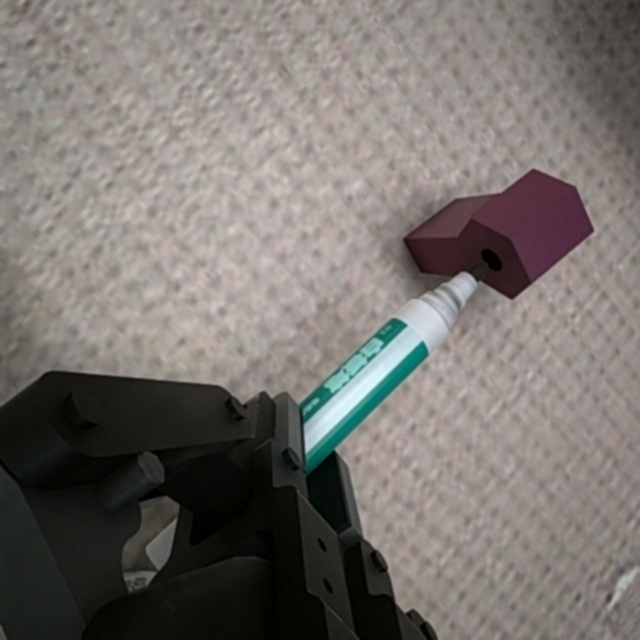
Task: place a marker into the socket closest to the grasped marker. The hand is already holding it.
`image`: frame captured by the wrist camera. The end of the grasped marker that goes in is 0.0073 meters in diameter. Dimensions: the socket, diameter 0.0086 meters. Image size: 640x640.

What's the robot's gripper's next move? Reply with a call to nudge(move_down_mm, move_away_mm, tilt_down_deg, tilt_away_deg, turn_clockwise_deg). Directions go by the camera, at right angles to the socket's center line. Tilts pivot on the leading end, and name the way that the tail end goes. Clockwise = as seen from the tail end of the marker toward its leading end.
nudge(0.2, 0.5, -4, 0, 0)
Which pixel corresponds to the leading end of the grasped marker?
[485, 263]
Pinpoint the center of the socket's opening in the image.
[491, 260]
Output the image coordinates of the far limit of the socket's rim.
[486, 264]
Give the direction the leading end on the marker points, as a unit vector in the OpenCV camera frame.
[0.72, -0.64, 0.27]
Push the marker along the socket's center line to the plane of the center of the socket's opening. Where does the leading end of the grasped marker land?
[491, 259]
